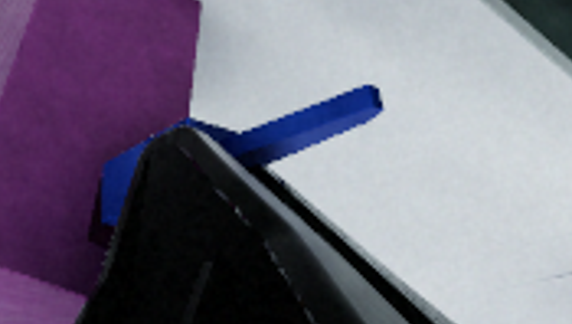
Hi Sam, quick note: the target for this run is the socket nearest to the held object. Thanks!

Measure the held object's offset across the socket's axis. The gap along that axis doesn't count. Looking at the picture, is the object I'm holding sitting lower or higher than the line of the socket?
higher
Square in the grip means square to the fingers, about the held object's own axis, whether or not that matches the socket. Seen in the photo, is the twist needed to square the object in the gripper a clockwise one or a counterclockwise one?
It's a clockwise twist.
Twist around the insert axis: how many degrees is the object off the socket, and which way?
12°, counterclockwise
